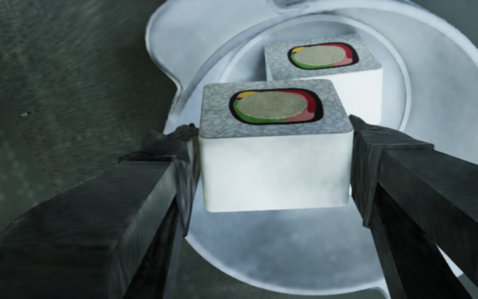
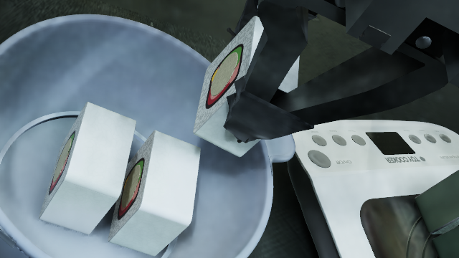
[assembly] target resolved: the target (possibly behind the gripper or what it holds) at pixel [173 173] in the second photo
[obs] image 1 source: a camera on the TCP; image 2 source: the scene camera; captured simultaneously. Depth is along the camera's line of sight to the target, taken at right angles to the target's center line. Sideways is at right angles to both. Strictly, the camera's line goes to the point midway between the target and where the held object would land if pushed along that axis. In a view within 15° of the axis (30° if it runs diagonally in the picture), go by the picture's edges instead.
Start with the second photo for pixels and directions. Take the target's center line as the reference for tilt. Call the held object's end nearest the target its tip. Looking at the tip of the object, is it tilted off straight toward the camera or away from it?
Toward

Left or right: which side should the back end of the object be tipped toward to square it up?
Left

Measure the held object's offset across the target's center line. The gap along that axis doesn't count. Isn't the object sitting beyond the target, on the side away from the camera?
Yes

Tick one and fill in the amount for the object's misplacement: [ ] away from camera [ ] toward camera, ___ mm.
Away from camera, 20 mm
